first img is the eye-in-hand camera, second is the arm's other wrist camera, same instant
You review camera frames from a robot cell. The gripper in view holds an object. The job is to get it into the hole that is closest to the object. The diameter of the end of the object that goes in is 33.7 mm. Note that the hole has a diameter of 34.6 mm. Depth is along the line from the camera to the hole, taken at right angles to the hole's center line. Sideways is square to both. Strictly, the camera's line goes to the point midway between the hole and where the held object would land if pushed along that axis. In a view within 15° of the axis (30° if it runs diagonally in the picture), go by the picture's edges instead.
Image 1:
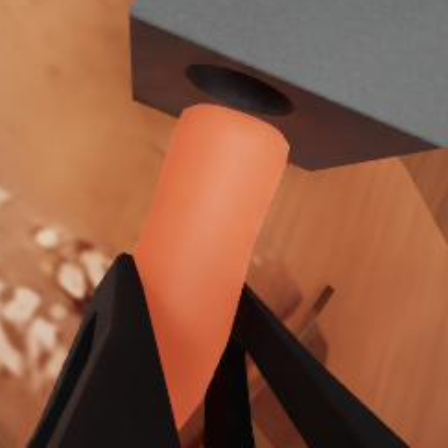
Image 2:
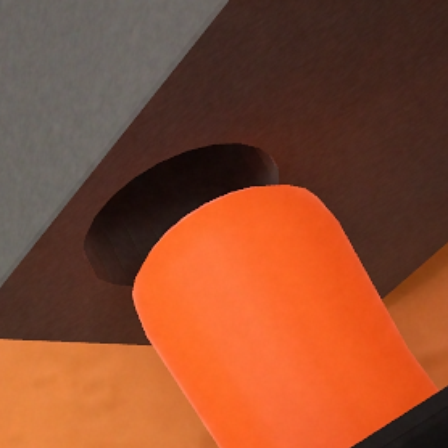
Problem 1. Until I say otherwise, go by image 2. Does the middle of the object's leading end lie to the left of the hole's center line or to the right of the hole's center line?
right

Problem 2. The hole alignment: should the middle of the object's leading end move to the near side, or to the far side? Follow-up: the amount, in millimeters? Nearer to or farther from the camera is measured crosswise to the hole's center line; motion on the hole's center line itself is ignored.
far side, 0.7 mm

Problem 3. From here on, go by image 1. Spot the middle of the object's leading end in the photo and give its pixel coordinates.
[237, 123]

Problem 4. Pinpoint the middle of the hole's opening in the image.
[238, 91]

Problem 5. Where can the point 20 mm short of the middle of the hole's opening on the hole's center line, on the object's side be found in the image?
[214, 154]

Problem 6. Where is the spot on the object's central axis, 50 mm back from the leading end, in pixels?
[177, 299]

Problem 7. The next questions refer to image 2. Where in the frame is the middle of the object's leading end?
[222, 248]

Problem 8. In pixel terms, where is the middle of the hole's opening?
[182, 219]

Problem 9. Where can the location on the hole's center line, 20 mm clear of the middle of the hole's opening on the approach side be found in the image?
[236, 316]

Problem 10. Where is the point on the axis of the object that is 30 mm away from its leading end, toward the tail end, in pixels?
[316, 404]

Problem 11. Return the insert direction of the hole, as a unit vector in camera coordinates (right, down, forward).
[-0.37, -0.78, 0.50]

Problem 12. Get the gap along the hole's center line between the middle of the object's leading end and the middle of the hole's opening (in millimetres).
8.7 mm

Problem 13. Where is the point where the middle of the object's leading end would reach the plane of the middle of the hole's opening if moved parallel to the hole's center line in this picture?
[199, 207]

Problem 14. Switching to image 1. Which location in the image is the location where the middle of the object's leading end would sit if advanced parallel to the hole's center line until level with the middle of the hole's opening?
[247, 96]

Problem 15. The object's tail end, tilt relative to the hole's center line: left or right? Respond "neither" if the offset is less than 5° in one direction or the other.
neither

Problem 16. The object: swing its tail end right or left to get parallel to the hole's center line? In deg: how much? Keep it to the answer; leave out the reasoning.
left, 1°

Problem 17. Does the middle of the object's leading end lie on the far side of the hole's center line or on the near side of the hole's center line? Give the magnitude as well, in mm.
far side, 1.6 mm
